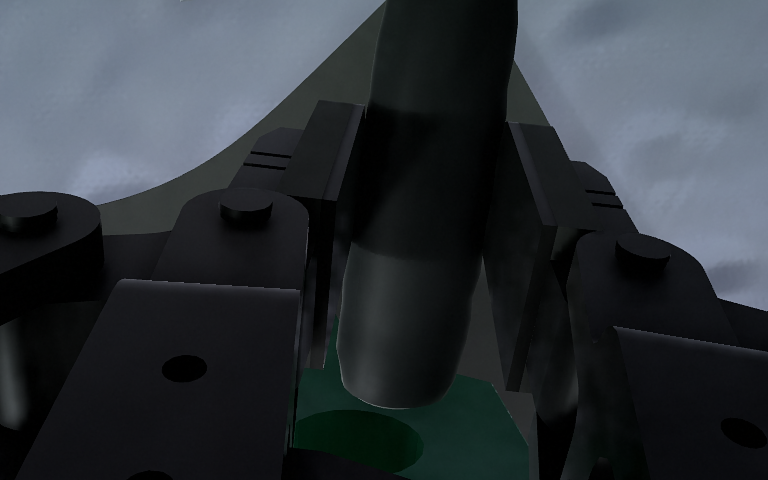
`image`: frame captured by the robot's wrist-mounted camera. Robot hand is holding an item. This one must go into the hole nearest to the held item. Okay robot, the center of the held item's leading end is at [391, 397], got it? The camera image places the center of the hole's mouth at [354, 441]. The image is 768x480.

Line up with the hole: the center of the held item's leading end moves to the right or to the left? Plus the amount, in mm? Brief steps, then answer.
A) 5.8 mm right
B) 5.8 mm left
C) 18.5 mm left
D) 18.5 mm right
Leading end at [391, 397], hole at [354, 441]
Gap along the axis ≈ 10.7 mm
Pushed straight in, it lands at [385, 447]
Its miss has a component of 31.6 px to the right
Scale that way ≈ 5.42 px/mm
Offset = 31.6 / 5.42 = 5.8 mm
Final answer: B
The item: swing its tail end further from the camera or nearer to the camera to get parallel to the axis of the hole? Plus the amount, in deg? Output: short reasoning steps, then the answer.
Leading end at [391, 397]
50 mm back along its center line: [437, 130]
If it were straight, that would be at [421, 121]
The difference has a component of 6.0 px nearer to the camera
At about 1.35 px/mm, that's 6.0 / 1.35 = 4.4 mm
Its tail end leans asin(4.4 / 50) = 5° that way, so its leading end points further from the camera
Final answer: further, 5°
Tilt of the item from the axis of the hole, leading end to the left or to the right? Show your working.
Leading end at [391, 397]
50 mm back along its center line: [437, 130]
If it were straight, that would be at [421, 121]
The difference has a component of 15.8 px to the right
At about 6.55 px/mm, that's 15.8 / 6.55 = 2.4 mm
Its tail end leans asin(2.4 / 50) = 3° that way, so its leading end points to the left
Final answer: left
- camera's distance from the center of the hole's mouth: 14.4 cm
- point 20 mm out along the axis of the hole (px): [363, 345]
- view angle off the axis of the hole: 54°
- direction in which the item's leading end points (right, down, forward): [-0.13, 0.89, 0.43]
